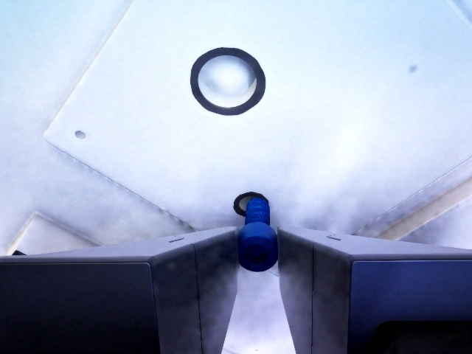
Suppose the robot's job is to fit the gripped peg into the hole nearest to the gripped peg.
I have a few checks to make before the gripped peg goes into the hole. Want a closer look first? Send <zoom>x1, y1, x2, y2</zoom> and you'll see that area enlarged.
<zoom>170, 170, 310, 310</zoom>
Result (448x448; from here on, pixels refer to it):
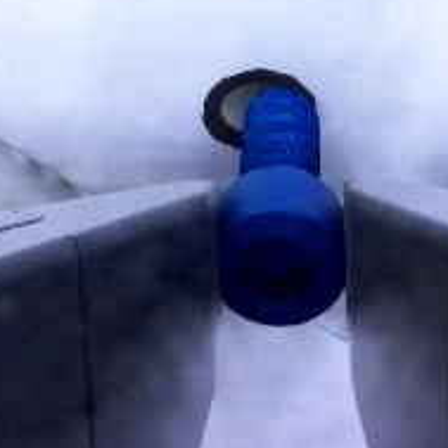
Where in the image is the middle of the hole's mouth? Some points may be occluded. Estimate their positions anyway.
(258, 111)
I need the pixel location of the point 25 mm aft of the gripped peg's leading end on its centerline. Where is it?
(282, 244)
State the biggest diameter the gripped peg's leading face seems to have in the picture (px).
76 px
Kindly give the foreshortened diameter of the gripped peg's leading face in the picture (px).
66 px
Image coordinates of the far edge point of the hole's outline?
(259, 139)
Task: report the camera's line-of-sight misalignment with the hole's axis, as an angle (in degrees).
43°
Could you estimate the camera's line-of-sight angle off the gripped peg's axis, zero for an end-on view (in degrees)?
27°
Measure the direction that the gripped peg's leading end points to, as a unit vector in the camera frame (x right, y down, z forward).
[0.04, -0.40, 0.92]
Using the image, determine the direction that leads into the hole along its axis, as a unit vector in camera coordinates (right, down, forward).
[0.03, -0.64, 0.77]
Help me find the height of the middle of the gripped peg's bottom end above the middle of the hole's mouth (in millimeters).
4 mm
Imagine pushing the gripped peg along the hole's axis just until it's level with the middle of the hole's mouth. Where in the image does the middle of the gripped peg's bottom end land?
(280, 96)
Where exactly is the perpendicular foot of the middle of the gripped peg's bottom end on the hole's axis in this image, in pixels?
(258, 135)
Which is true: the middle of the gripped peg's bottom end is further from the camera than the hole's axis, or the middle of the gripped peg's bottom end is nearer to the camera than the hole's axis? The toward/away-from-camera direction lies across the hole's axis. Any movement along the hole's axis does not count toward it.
Nearer
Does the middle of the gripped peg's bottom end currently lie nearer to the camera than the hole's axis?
Yes
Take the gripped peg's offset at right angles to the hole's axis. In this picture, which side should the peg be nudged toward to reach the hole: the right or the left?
It should be nudged toward the left.
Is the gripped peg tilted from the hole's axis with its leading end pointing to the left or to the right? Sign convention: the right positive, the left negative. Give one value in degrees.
0
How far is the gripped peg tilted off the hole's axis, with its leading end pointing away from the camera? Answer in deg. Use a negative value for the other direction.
16
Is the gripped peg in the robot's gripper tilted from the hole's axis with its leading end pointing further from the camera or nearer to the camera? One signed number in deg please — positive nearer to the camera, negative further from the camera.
-16
